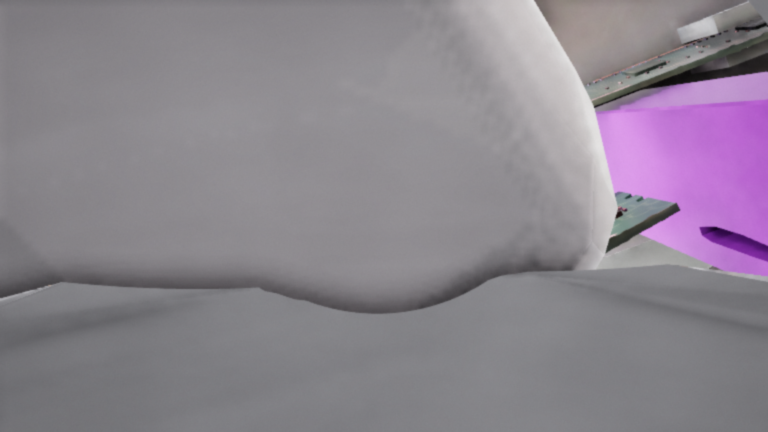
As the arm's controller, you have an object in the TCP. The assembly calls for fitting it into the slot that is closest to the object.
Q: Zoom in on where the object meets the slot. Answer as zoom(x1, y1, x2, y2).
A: zoom(528, 100, 768, 340)
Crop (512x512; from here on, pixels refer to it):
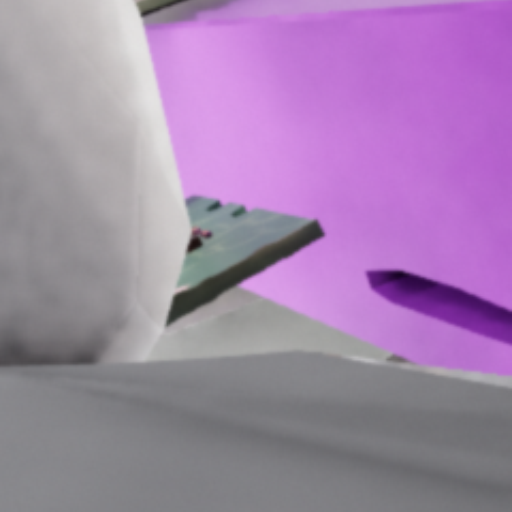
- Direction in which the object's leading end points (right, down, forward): [0.87, -0.49, -0.03]
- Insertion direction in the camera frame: [0.93, -0.36, -0.06]
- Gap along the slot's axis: 11.9 mm
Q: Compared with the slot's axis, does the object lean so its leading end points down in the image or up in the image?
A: Up
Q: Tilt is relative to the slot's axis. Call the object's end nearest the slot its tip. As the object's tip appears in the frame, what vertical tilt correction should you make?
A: Tip tilted down
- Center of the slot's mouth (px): [441, 302]
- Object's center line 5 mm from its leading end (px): [208, 236]
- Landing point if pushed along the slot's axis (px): [365, 169]
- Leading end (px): [252, 211]
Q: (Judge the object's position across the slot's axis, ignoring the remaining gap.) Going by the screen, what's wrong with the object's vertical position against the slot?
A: It's high
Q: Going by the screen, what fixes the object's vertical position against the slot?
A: Bring it lower
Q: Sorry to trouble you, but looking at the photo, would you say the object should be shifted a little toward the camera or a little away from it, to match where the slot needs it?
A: toward
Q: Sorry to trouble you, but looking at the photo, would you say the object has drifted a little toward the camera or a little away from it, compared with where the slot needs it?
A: away
